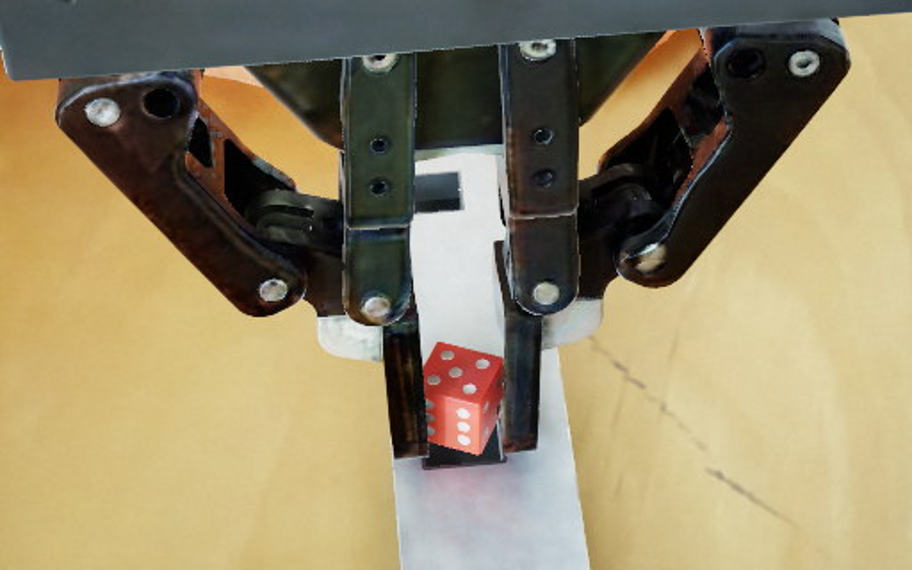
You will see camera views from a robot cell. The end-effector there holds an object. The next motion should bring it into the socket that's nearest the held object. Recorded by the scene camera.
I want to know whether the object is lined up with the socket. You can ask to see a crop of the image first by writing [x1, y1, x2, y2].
[380, 330, 560, 510]
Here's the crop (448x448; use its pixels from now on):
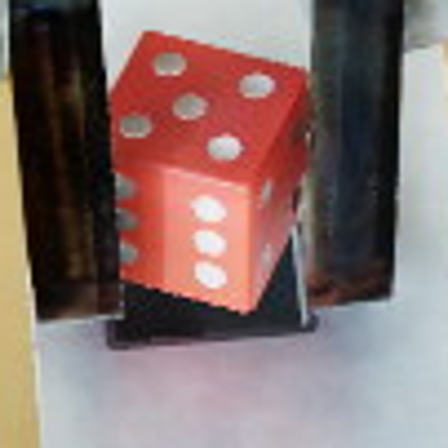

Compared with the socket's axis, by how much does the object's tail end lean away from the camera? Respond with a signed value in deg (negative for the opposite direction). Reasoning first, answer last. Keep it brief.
If it were straight, the object would be seen about 35° from end-on
It's seen about 44° from end-on
Its tail end leans 44 - 35 = 9° away from the camera, so its lower end points toward the camera
Answer: 9

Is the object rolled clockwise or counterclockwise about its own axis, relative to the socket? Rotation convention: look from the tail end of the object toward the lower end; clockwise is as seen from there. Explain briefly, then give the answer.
Across its lower end, its midline runs from (115, 210) to (282, 255)
Matched to the socket, that would run from (109, 238) to (287, 226)
So it's rolled about 25° clockwise
Answer: clockwise

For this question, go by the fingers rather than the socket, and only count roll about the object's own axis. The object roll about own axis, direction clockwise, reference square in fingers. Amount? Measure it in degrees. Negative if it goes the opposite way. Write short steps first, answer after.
Across its lower end, its midline runs from (115, 210) to (282, 255)
Square in the fingers, that would run from (109, 239) to (287, 226)
So it's rolled about 26° clockwise
Answer: 26
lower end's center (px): (198, 232)
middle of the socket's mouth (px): (203, 254)
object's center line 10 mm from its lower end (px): (196, 143)
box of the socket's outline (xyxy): [101, 169, 308, 342]
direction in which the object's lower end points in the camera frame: [0.01, 0.74, 0.67]
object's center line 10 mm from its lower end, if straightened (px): (194, 158)
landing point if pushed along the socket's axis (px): (199, 255)
